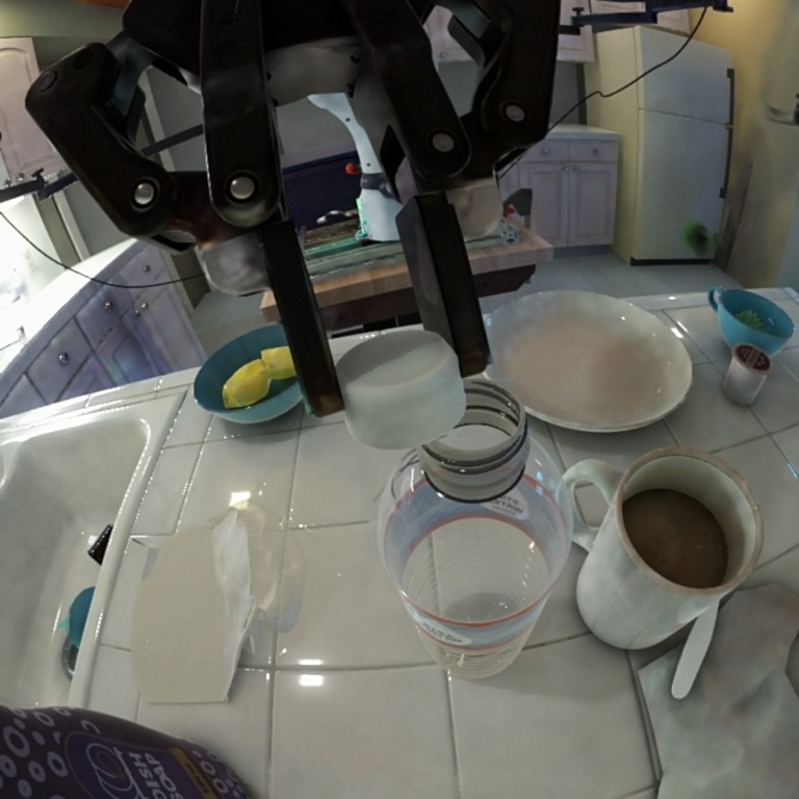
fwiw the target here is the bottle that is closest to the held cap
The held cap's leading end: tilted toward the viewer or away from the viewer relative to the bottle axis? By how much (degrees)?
toward, 7.5°
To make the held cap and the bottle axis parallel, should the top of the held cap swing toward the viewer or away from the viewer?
toward
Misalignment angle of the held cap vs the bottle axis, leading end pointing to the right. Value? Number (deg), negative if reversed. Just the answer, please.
2.0
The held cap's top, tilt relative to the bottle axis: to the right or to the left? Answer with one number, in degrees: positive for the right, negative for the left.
-2.0
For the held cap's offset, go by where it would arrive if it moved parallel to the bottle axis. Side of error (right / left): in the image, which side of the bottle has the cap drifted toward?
Left
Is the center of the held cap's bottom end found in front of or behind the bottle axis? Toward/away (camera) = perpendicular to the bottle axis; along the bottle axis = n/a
in front
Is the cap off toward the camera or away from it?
toward
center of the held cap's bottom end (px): [405, 409]
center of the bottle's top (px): [471, 411]
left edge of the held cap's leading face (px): [347, 418]
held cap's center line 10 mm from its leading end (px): [396, 369]
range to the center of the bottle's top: 9.1 cm
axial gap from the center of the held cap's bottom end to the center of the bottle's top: 5 mm
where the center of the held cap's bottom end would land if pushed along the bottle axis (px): [408, 425]
